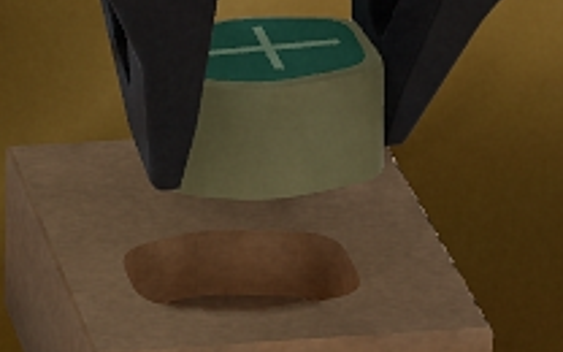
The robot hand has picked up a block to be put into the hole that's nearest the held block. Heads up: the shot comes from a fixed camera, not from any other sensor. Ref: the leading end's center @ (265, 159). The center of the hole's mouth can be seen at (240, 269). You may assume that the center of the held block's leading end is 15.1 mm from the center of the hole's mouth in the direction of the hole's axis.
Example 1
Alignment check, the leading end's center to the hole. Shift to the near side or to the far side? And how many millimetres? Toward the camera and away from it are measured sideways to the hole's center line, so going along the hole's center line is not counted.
3 mm to the near side
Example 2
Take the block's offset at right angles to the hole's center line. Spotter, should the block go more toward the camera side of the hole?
Yes
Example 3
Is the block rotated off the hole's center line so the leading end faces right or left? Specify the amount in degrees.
2° right
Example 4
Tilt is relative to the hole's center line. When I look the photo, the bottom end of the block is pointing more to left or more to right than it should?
right
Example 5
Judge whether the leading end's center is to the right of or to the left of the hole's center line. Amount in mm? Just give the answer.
3 mm right
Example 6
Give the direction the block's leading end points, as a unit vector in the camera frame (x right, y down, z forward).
[0.01, 0.90, 0.44]
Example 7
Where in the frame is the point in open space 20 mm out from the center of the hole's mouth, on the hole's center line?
(245, 133)
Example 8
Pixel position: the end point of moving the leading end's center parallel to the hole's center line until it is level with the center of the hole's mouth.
(261, 262)
